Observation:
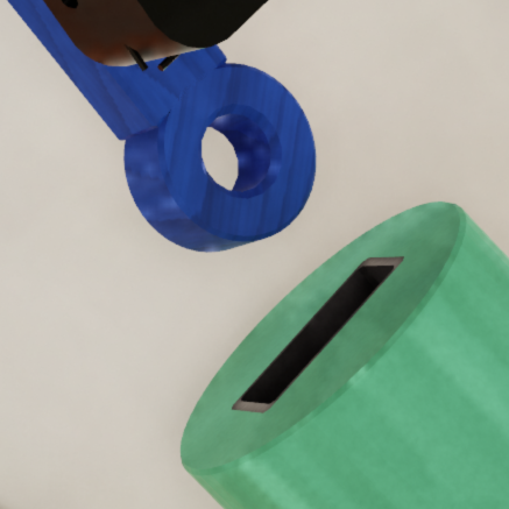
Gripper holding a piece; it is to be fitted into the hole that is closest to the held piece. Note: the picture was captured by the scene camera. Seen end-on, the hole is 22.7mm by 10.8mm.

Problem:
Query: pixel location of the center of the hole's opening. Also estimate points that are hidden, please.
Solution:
(317, 333)
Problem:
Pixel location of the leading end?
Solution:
(274, 226)
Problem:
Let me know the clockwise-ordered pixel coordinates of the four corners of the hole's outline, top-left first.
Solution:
(360, 266), (396, 265), (271, 404), (238, 400)
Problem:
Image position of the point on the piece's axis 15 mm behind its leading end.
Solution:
(200, 133)
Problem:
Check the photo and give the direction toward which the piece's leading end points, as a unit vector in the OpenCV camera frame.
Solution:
[0.63, 0.76, 0.16]
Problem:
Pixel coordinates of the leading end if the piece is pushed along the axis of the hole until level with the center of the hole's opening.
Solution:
(328, 283)
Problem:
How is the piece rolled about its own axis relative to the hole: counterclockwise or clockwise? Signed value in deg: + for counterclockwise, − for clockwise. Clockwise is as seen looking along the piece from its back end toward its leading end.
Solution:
12.0
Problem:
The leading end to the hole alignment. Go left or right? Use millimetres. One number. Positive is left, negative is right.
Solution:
5.3
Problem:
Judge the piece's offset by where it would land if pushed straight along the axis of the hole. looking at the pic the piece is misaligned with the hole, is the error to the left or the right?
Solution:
to the right
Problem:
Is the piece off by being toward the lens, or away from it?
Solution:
Away from the lens, 12.7 mm.
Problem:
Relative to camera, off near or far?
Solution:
Far
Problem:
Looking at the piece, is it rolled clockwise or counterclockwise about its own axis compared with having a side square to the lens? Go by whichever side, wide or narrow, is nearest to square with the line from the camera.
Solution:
counterclockwise
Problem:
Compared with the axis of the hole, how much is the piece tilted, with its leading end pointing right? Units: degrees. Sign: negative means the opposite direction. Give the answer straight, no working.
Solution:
-5.3
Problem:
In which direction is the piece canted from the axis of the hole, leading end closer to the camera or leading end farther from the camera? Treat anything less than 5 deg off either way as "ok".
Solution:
ok
